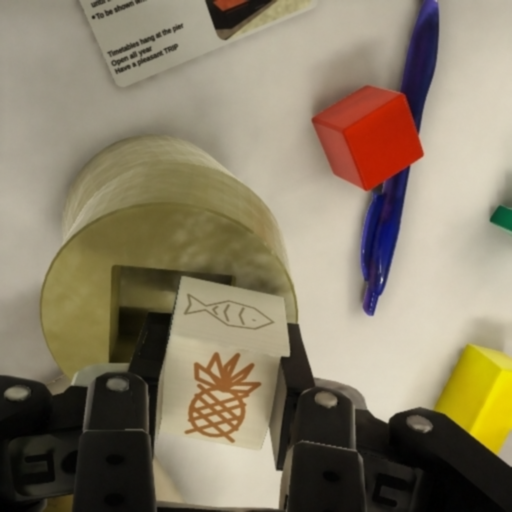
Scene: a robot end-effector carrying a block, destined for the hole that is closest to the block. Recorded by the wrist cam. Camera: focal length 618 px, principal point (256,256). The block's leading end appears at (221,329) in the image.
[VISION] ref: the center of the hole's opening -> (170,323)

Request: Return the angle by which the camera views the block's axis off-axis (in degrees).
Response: 32.2 degrees
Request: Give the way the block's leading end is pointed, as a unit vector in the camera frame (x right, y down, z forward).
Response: [-0.02, -0.43, 0.90]
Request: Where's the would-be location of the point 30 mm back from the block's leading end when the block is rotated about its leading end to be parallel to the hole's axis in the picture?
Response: (220,394)
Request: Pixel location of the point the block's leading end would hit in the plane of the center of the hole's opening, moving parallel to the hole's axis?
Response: (221,324)
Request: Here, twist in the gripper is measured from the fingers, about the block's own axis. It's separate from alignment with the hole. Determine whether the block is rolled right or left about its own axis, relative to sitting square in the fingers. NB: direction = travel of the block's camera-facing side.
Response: Right
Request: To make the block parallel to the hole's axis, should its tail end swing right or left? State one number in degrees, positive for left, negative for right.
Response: -1.1
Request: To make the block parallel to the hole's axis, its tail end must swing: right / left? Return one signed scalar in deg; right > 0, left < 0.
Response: 1.1
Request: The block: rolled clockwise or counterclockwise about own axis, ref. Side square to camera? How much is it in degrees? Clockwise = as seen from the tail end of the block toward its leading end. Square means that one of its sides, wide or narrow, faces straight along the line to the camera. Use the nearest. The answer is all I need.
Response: Clockwise, 10.3 degrees
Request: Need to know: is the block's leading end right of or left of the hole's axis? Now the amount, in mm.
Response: Right, 15.0 mm
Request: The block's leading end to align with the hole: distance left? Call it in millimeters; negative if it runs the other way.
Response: 15.0
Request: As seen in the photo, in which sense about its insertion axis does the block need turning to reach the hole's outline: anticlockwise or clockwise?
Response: anticlockwise
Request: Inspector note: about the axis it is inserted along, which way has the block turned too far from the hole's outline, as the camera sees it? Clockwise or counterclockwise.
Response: clockwise
